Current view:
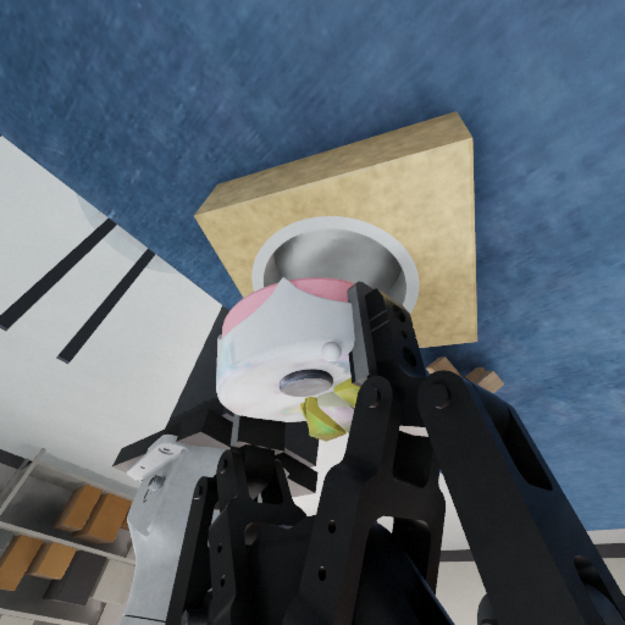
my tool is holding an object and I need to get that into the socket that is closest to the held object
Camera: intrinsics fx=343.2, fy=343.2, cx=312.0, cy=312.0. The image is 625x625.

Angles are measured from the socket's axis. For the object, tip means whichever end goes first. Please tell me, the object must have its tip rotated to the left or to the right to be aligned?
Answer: To the right.
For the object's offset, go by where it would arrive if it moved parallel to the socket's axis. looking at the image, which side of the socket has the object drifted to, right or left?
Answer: left
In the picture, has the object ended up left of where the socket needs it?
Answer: Yes
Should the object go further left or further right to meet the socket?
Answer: right
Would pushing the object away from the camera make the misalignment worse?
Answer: No
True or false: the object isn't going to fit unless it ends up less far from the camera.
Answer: False
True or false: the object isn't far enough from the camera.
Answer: True
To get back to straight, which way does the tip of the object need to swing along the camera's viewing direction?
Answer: Away from the camera
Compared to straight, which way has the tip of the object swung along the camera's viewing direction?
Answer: Toward the camera
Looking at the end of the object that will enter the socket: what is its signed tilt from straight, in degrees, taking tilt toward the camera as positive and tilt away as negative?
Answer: 11°
